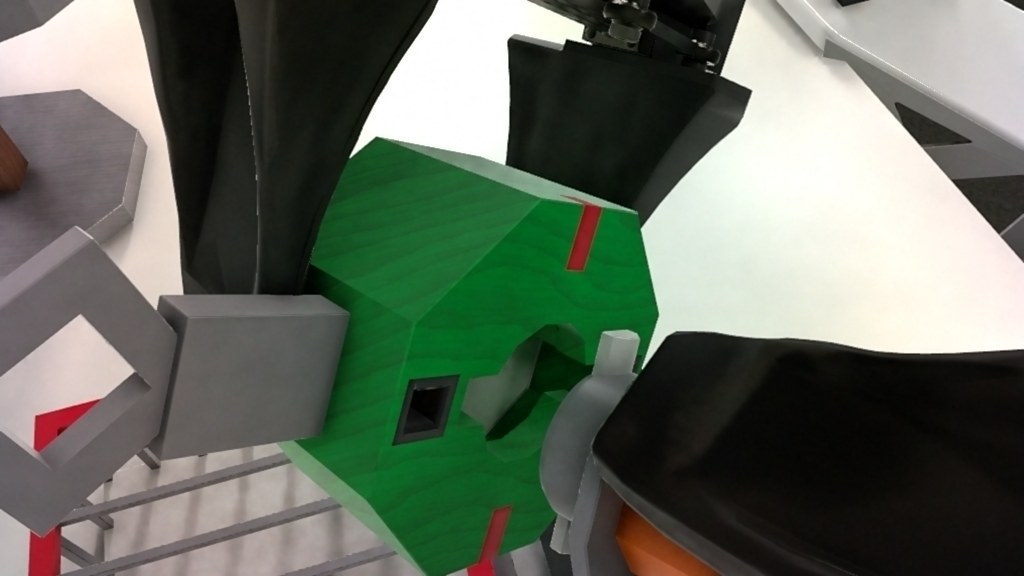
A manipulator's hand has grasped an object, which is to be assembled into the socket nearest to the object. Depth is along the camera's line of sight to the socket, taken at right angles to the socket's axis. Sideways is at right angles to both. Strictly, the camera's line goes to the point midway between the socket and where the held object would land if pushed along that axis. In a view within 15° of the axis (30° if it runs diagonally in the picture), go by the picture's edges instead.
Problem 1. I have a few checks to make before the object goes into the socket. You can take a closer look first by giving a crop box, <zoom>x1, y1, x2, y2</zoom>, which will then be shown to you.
<zoom>300, 196, 680, 576</zoom>
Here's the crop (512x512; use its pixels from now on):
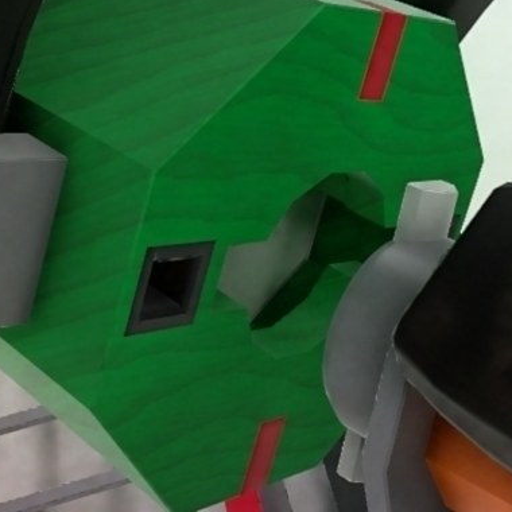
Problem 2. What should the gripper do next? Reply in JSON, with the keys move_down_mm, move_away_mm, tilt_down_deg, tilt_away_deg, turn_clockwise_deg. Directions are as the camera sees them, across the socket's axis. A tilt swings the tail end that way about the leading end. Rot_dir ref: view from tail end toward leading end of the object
{"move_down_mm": -2.4, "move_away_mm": 4.9, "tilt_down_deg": 4, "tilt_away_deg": 1, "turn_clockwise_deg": 0}
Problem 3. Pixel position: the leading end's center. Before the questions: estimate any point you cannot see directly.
[380, 323]
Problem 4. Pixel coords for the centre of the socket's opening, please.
[319, 265]
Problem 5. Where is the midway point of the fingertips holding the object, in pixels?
[497, 392]
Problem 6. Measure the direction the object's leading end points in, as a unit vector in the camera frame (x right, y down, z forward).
[-0.75, -0.27, 0.60]
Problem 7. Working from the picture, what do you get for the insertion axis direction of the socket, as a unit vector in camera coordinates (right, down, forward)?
[-0.72, -0.34, 0.60]
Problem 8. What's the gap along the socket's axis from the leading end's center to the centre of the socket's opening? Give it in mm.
14.0 mm
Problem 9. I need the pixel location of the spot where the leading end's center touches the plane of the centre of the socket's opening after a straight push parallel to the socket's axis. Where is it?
[291, 271]
